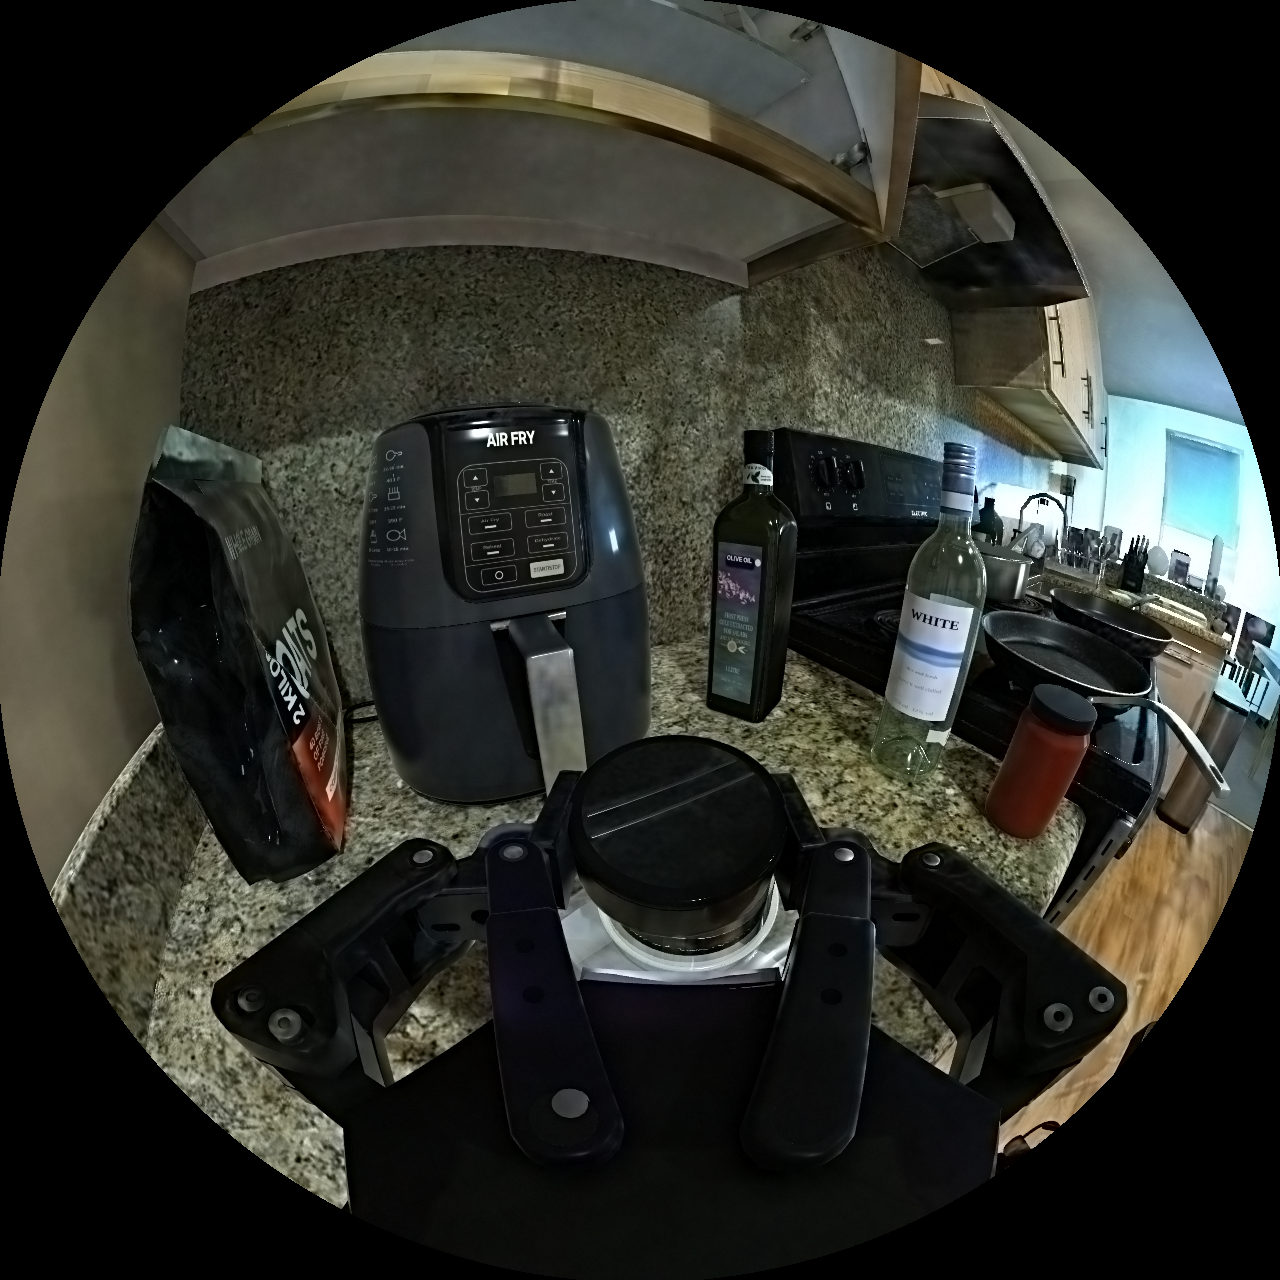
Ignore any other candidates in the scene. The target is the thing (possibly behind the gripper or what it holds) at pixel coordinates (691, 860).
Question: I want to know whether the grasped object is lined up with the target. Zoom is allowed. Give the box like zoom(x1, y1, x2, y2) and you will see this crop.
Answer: zoom(530, 740, 850, 1060)
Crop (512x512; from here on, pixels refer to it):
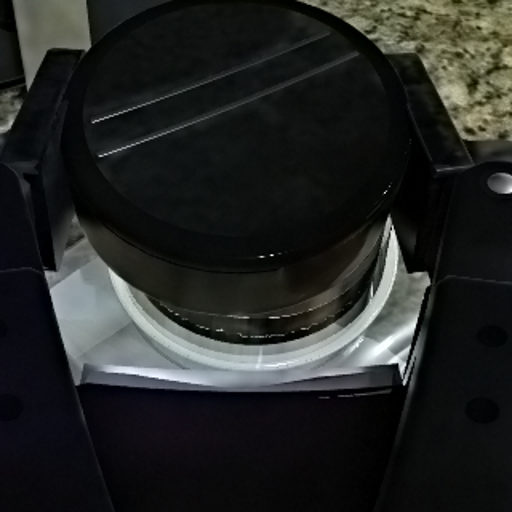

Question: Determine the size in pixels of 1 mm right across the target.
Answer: 5.7

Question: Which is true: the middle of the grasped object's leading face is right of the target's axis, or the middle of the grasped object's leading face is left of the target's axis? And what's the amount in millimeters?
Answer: 4.7 mm left

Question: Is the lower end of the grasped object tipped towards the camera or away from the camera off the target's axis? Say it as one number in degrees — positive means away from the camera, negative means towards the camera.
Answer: 7

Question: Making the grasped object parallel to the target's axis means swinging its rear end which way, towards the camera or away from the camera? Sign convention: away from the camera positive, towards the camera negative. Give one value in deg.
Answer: 7

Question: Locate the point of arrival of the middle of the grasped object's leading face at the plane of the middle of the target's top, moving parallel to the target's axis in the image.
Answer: (231, 193)

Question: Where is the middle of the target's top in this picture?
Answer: (258, 192)

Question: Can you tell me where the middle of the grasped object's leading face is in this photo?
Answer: (232, 174)

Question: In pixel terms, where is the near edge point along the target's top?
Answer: (250, 308)

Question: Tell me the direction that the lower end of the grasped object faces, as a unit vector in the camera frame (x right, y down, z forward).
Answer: [0.02, 0.87, 0.49]
